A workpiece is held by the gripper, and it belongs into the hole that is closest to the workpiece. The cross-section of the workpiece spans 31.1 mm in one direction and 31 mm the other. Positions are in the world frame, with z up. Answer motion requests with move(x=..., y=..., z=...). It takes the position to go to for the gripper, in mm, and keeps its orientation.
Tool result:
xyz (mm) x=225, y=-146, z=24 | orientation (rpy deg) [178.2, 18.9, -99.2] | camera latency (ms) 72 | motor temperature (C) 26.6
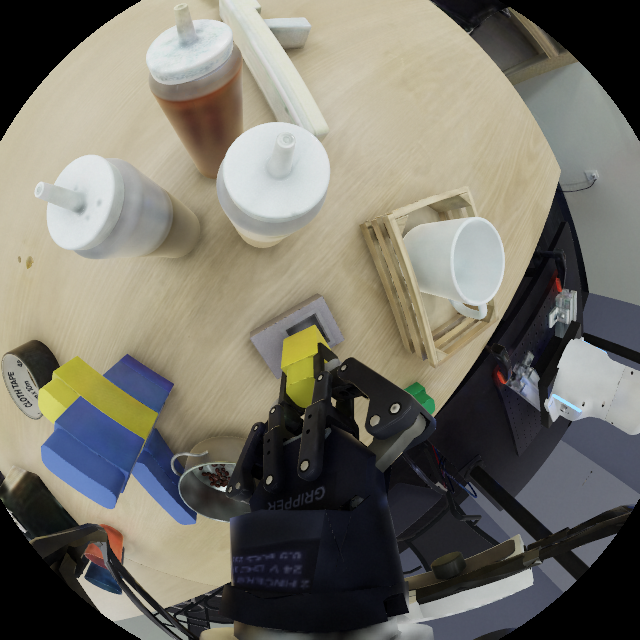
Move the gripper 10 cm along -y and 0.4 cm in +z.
move(x=225, y=-246, z=28)
